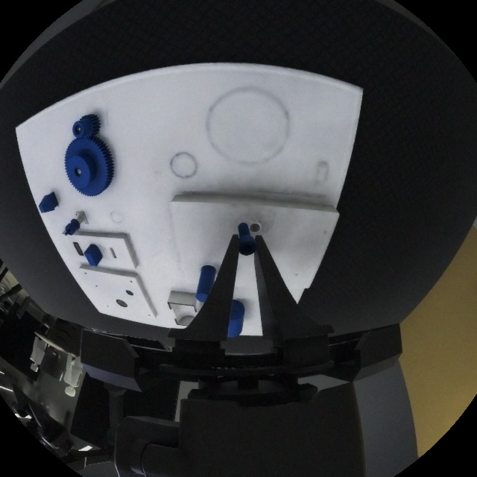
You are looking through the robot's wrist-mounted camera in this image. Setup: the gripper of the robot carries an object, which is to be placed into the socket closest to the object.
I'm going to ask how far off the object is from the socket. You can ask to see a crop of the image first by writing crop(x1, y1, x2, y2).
crop(180, 180, 280, 280)
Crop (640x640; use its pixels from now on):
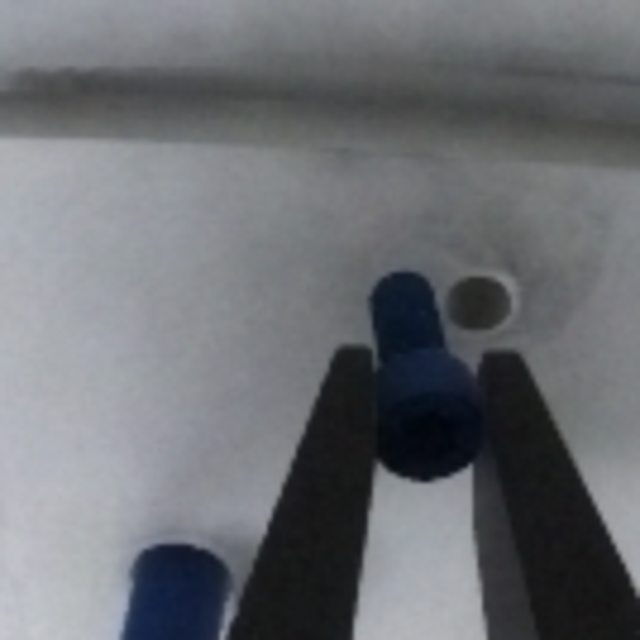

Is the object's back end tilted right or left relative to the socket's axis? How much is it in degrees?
7.0° right

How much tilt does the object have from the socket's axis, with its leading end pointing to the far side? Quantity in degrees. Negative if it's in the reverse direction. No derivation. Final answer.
1.0

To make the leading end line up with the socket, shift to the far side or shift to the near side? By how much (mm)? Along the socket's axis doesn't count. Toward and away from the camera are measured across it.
10.4 mm to the far side

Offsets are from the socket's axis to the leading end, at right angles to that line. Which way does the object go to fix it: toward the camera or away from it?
Away from the camera, 10.4 mm.
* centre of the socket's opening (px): (478, 304)
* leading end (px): (401, 296)
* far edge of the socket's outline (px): (478, 331)
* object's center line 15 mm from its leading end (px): (415, 367)
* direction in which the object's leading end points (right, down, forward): [-0.09, -0.59, 0.80]
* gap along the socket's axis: 12.9 mm
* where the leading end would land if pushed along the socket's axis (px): (402, 241)
